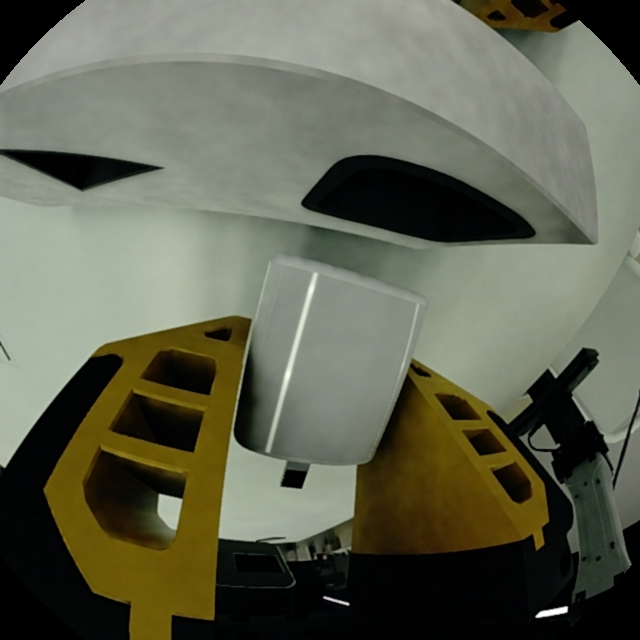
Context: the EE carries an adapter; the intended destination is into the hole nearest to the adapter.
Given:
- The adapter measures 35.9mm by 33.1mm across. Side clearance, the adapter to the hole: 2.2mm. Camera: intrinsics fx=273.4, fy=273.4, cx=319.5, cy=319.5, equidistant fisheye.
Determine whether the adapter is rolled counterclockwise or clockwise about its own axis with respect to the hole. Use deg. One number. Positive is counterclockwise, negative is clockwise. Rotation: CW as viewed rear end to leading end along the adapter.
6

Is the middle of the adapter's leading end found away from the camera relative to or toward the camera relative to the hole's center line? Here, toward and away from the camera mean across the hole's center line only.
Away

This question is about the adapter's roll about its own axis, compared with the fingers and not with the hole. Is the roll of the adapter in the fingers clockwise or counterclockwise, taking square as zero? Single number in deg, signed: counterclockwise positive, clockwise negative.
5

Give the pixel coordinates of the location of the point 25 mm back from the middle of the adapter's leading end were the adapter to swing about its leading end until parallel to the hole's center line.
[329, 371]

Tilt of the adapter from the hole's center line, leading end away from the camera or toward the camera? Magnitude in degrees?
2 degrees away

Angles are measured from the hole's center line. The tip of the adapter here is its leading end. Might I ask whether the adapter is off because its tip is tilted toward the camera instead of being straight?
No

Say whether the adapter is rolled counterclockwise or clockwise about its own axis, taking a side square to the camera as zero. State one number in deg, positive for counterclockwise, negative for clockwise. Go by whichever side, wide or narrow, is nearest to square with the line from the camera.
-15

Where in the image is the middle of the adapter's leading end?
[345, 273]

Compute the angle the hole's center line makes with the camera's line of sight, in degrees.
73

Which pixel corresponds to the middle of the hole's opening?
[415, 214]

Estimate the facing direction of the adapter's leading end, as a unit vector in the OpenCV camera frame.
[0.26, -0.95, -0.14]

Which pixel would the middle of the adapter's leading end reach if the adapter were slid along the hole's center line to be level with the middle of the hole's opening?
[354, 210]

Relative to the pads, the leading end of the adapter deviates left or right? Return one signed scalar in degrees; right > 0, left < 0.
-1

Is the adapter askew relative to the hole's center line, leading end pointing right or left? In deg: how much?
7 degrees right

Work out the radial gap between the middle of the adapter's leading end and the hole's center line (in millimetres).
15
